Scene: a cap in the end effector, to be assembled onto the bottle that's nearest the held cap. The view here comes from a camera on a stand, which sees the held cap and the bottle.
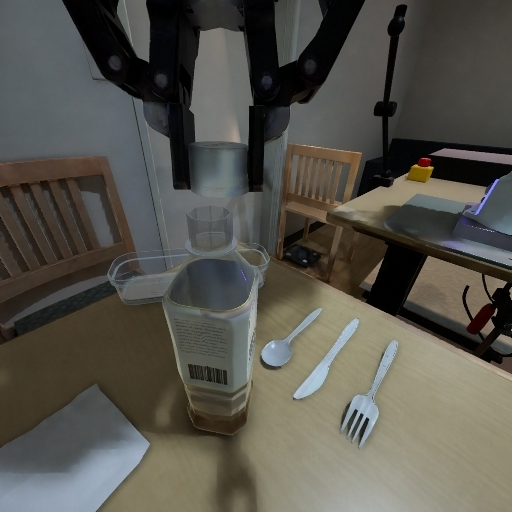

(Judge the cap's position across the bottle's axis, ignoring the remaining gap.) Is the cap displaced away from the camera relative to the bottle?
No
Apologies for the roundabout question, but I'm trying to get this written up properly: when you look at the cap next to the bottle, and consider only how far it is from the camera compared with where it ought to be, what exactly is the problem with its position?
It's too close to the camera
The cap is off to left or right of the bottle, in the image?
Right
